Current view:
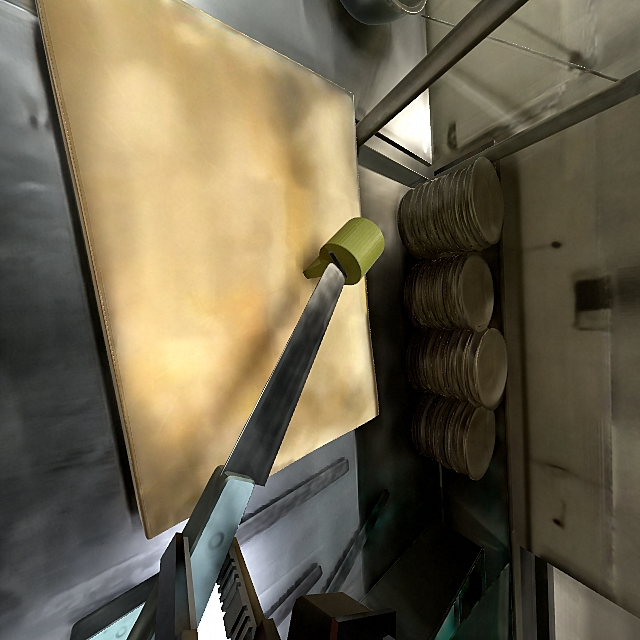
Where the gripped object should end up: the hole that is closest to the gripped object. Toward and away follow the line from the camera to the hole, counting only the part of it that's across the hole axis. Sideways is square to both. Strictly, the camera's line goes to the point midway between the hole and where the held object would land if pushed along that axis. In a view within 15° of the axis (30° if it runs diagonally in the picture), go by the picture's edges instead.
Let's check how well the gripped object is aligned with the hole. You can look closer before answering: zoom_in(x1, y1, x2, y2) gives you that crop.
zoom_in(240, 180, 400, 340)
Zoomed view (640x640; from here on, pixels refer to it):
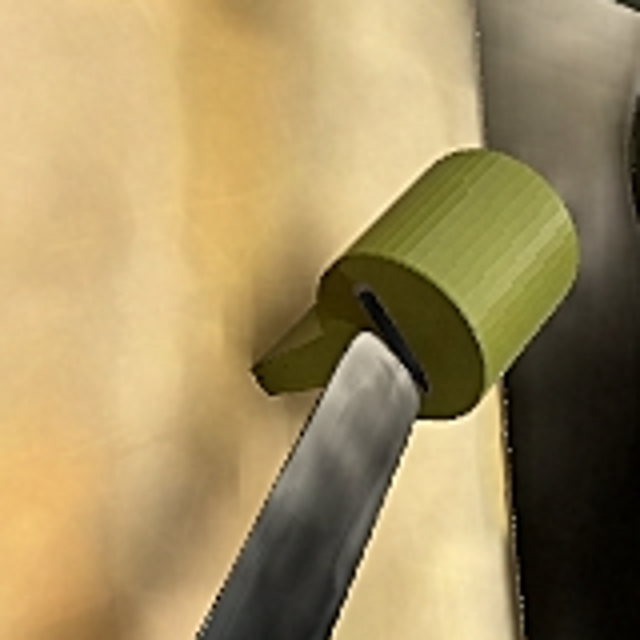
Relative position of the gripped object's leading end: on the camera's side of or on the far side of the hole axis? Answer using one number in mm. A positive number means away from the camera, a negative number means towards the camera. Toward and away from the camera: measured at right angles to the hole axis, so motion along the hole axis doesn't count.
-8.3
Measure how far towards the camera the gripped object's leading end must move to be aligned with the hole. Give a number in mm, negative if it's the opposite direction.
-8.3
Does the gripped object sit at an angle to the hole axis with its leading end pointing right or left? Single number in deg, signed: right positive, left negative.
-14
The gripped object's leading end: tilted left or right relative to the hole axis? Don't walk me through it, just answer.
left
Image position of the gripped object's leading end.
(393, 357)
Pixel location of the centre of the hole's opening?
(397, 344)
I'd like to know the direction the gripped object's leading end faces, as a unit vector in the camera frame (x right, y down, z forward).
[0.36, -0.83, 0.43]
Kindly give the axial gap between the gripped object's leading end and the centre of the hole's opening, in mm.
9.9 mm
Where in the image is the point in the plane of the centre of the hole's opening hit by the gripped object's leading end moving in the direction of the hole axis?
(416, 331)
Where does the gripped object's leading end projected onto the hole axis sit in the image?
(374, 369)
